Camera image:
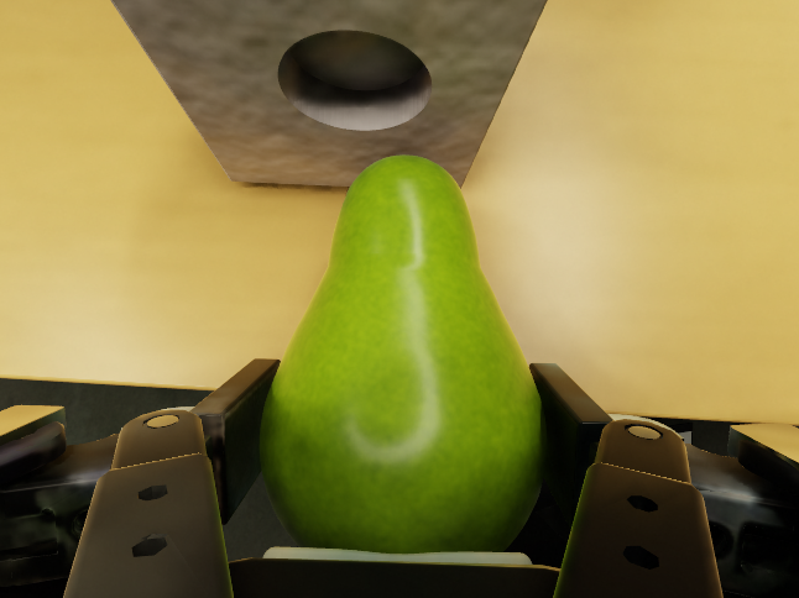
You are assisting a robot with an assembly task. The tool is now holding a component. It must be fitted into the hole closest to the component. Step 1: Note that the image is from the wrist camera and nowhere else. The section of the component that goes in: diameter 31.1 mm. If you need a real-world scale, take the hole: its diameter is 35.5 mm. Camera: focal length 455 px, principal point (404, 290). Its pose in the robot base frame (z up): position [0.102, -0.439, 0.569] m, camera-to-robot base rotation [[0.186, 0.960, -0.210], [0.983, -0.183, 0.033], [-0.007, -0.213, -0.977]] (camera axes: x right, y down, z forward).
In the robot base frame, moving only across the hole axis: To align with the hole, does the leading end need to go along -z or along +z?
+z

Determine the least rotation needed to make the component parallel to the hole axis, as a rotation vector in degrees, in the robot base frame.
[-2, -10, 0]

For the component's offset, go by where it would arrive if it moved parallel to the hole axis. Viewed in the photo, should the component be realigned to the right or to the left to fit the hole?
Left

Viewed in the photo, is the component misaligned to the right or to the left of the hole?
Right

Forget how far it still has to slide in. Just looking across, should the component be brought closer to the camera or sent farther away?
closer

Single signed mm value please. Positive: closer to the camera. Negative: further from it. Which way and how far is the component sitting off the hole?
-9

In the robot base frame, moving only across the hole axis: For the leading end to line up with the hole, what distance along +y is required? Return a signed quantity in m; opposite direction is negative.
-0.011

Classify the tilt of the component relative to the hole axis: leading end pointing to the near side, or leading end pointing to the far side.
near side

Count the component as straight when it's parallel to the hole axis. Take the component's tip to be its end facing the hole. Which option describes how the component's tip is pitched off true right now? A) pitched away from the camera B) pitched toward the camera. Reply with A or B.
B

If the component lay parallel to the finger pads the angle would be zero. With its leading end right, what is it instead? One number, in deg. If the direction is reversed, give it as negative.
-1

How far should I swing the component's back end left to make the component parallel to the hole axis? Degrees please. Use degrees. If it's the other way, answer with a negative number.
1

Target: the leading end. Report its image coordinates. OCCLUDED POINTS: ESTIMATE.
(405, 160)

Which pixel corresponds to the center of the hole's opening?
(355, 88)

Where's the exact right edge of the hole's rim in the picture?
(431, 92)

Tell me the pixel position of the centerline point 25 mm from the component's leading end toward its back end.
(404, 259)

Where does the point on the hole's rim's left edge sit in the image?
(278, 84)

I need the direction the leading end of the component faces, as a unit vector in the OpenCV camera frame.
[0.00, -1.00, 0.03]

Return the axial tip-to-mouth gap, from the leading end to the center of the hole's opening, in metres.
0.013 m

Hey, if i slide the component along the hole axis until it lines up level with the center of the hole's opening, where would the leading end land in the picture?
(405, 114)
